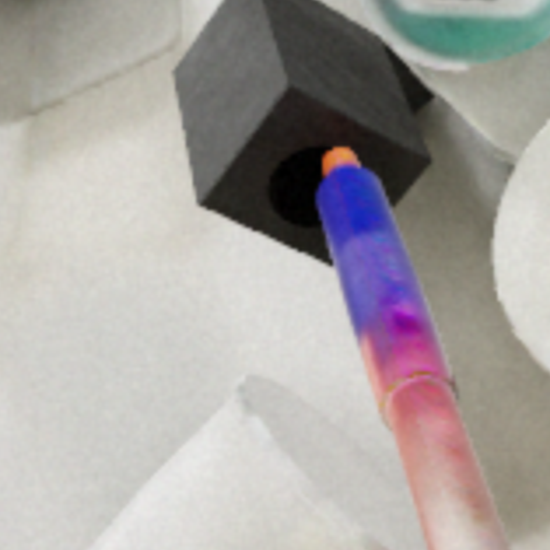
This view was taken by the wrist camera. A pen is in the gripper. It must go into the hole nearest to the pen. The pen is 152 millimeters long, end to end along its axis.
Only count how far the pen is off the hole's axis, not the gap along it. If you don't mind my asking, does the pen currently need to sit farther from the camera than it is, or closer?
farther

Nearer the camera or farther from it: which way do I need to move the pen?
Farther from it.

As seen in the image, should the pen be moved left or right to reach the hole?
Left

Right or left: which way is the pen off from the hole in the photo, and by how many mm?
Right, 5 mm

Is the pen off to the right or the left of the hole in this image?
The right

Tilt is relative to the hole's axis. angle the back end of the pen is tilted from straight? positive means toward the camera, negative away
+8°

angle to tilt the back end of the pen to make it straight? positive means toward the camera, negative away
-8°

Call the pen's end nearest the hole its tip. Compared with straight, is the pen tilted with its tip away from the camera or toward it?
It's tilted with its tip away from the camera.
